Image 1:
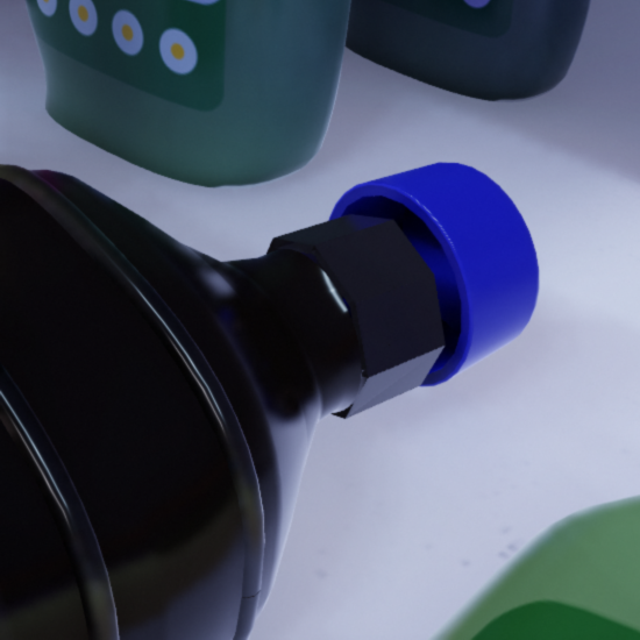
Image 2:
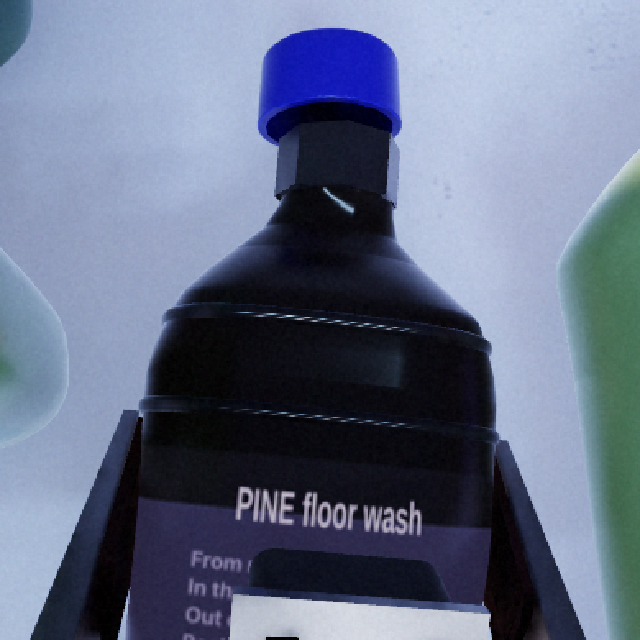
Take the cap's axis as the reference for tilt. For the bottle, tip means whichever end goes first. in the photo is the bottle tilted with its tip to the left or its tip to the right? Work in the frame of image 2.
right
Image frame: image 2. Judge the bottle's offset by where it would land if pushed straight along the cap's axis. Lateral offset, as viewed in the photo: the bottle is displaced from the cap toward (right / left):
Right
